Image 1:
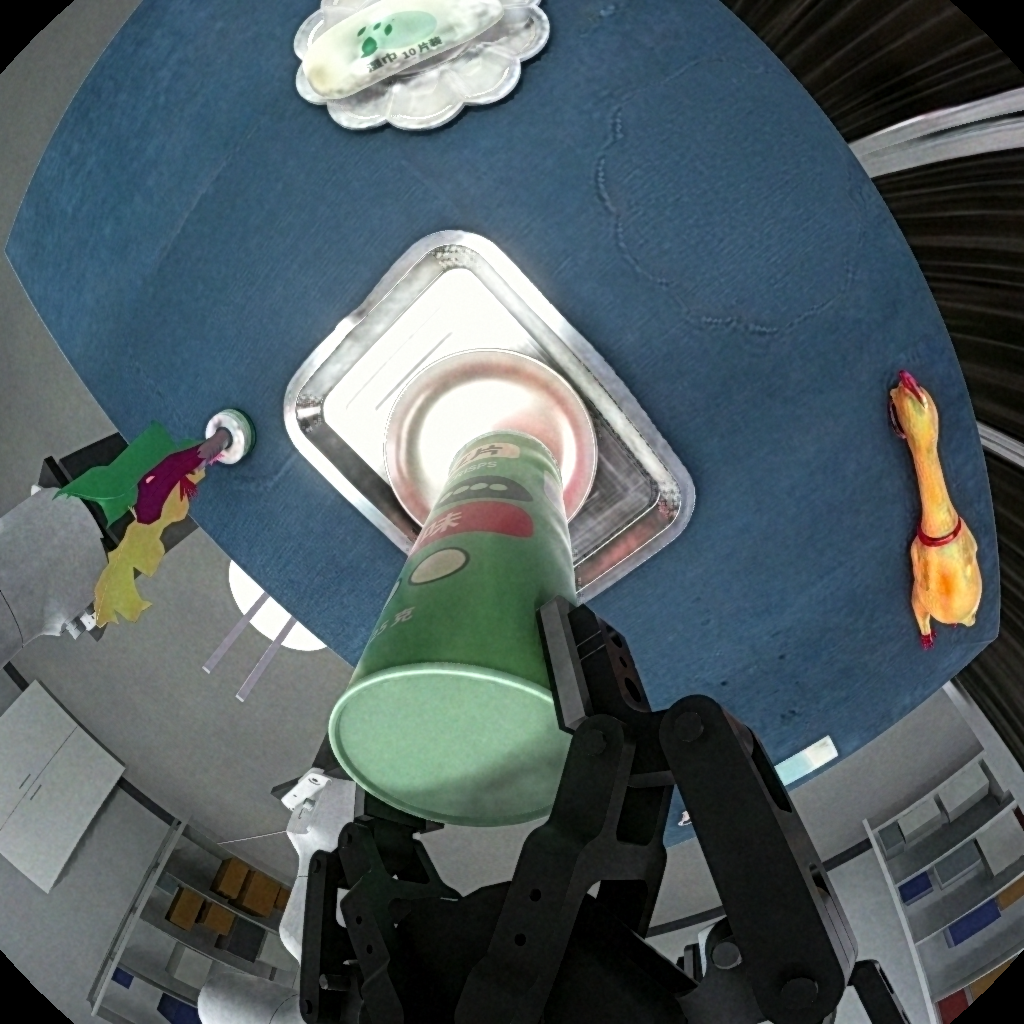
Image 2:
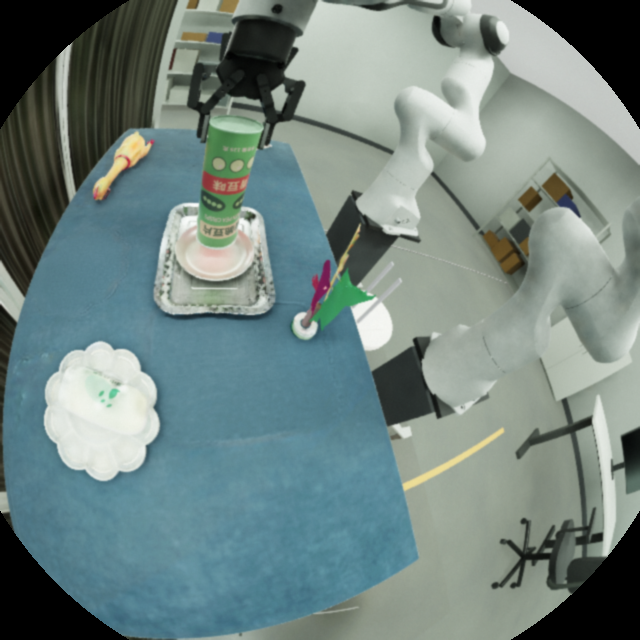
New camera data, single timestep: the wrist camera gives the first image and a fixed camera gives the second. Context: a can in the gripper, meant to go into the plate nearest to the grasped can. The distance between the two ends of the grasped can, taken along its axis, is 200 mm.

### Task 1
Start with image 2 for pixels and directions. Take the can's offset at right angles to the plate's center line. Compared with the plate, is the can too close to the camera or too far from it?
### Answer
Too far
